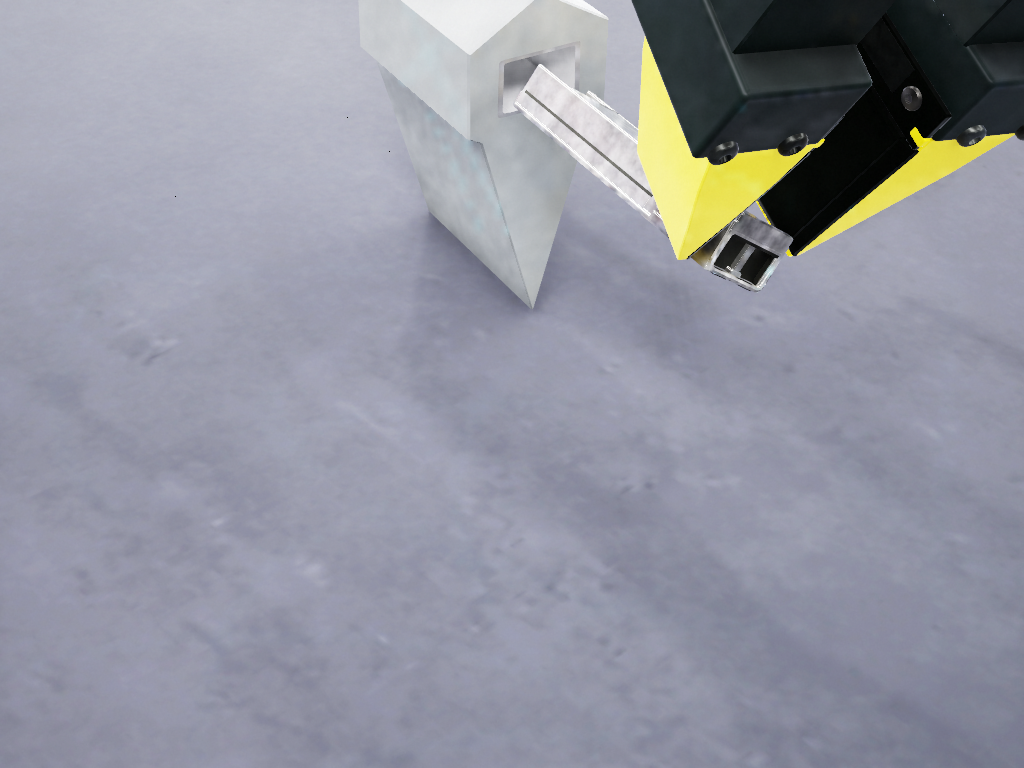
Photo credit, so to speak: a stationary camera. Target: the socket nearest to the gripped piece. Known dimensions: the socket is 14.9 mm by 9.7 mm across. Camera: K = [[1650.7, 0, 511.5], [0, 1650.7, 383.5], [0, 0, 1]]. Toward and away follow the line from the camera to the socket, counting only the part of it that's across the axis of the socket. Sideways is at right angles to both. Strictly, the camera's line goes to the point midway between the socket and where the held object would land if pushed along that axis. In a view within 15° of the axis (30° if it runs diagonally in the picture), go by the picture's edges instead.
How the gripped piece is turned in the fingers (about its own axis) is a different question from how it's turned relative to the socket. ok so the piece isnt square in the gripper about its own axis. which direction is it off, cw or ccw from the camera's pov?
cw

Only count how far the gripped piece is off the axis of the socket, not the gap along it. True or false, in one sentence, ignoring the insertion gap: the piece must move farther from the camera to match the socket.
True, it must move farther from the camera.

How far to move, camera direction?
2.9 mm away from the camera.

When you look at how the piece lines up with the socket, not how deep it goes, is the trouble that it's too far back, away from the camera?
No

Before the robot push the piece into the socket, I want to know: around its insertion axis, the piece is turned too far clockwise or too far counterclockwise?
Too far clockwise

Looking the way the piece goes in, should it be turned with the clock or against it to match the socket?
Against it

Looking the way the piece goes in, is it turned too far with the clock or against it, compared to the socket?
With it
